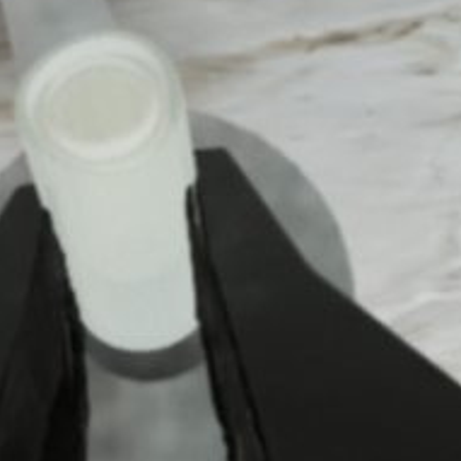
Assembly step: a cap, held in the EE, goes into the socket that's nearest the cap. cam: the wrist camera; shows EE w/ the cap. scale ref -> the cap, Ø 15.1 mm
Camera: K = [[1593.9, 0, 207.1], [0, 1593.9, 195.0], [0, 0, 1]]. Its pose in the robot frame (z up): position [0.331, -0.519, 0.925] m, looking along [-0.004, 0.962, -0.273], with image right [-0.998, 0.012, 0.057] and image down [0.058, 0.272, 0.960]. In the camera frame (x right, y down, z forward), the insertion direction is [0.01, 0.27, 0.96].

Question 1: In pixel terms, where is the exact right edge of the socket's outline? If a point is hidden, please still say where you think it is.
(231, 300)

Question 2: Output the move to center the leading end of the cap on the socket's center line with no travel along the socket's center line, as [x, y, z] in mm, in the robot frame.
[-0.3, 0.0, -0.1]

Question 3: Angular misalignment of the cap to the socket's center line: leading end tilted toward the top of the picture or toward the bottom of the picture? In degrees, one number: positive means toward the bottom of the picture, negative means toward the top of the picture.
14

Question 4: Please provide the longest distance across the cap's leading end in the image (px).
142

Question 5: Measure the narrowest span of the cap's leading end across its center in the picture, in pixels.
125

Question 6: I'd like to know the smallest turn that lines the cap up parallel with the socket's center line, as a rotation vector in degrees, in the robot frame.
[-14, 0, -3]

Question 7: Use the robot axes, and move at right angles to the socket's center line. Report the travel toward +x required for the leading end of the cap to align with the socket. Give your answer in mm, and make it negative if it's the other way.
-0.3

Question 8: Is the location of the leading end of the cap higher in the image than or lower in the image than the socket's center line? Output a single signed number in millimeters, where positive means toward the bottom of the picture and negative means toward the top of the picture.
0.1

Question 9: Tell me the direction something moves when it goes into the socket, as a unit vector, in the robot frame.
[0.00, 1.00, 0.00]

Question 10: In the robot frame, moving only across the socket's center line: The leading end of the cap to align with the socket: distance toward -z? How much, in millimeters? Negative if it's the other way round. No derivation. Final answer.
0.1

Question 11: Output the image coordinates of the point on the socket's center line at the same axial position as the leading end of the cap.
(146, 285)

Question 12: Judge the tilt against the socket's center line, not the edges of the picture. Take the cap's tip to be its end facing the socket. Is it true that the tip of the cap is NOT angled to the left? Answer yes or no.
yes

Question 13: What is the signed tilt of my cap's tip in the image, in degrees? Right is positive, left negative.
3°

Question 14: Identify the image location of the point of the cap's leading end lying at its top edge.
(146, 224)

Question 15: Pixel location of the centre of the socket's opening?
(149, 300)

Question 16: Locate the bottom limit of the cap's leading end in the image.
(141, 351)

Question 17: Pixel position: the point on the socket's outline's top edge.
(150, 221)

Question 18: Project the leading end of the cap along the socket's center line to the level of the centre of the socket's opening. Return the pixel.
(147, 301)

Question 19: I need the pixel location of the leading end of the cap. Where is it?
(143, 286)

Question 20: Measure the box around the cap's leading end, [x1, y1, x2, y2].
[73, 224, 214, 351]

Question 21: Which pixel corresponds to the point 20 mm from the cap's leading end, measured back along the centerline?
(121, 192)
